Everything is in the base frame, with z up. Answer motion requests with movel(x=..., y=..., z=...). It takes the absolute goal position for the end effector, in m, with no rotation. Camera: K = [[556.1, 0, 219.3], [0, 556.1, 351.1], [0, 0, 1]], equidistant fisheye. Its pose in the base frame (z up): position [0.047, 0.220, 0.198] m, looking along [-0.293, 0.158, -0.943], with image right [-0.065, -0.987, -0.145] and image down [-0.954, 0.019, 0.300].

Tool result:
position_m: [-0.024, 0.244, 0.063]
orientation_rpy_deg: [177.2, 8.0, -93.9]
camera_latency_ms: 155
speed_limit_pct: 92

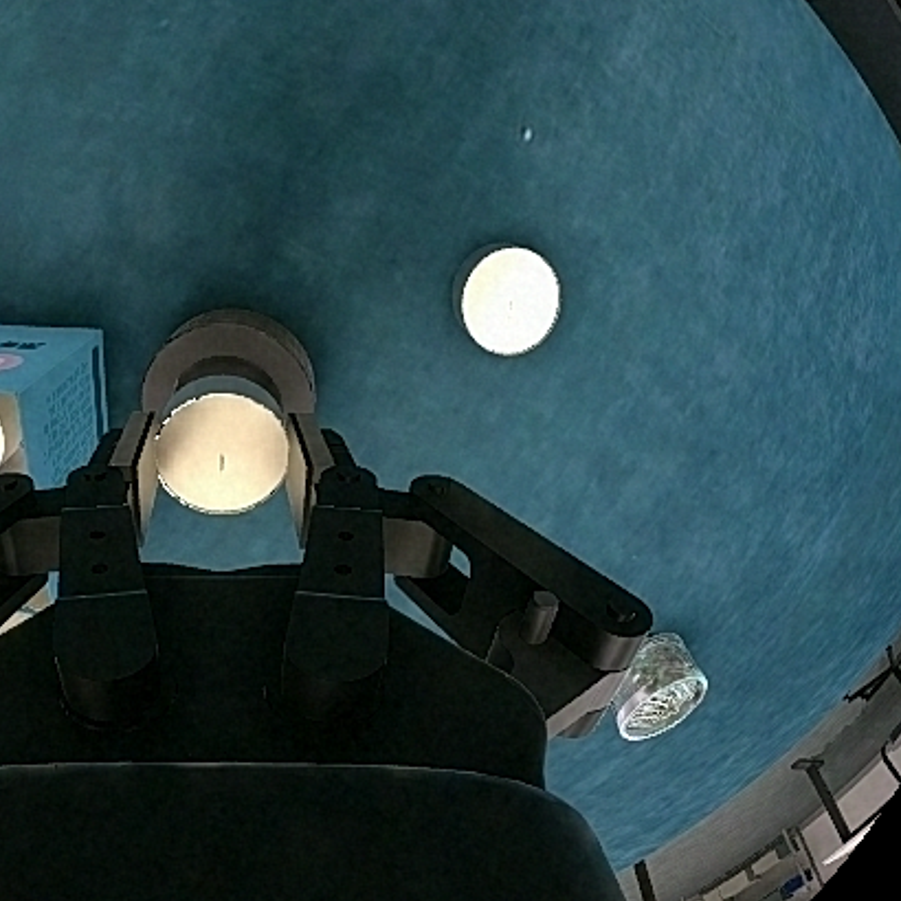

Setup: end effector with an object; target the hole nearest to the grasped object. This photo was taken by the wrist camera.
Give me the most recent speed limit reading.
92%
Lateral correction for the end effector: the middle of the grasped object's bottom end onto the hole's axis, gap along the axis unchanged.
movel(x=-0.028, y=0.247, z=0.063)
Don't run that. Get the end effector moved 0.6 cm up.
movel(x=-0.024, y=0.244, z=0.069)
